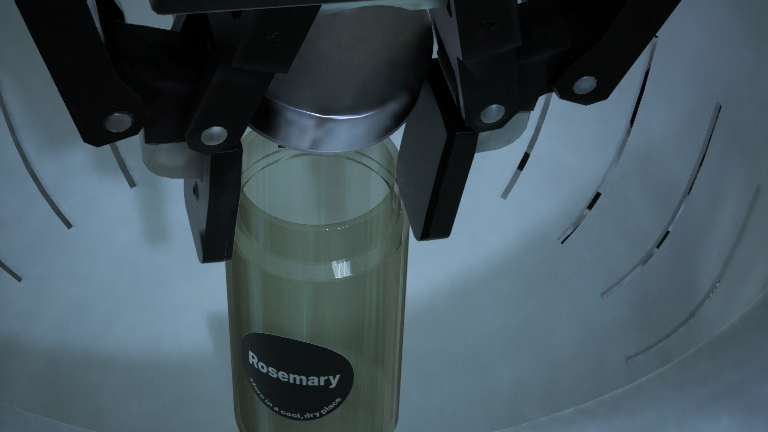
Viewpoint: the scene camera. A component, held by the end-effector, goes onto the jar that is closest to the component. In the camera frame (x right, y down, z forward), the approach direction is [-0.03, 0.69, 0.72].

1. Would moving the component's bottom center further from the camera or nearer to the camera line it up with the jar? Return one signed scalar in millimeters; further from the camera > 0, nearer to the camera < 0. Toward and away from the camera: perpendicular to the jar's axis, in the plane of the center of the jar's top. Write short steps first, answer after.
Bottom at (317, 64), jar at (316, 167)
Gap along the axis ≈ 30.5 mm
Pushed straight on, it lands at (317, 168)
Its miss has a component of 1.6 px nearer to the camera
Scale that way ≈ 3.15 px/mm
Offset = 1.6 / 3.15 = 0.5 mm
Answer: 0.5
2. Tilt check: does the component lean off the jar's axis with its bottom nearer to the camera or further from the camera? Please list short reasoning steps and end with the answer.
Bottom at (317, 64)
10 mm back along its center line: (325, 36)
If it were straight, that would be at (317, 27)
The difference has a component of 7.8 px nearer to the camera
At about 3.14 px/mm, that's 7.8 / 3.14 = 2.5 mm
Its upper end leans asin(2.5 / 10) = 14° that way, so its bottom points further from the camera
Answer: Further
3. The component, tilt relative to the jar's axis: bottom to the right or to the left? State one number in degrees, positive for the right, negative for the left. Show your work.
Bottom at (317, 64)
10 mm back along its center line: (325, 36)
If it were straight, that would be at (317, 27)
The difference has a component of 7.2 px to the right
At about 4.9 px/mm, that's 7.2 / 4.9 = 1.5 mm
Its upper end leans asin(1.5 / 10) = 9° that way, so its bottom points to the left
Answer: -9
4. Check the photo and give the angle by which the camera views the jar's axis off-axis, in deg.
46
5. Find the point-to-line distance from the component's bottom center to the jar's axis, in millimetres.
0.6
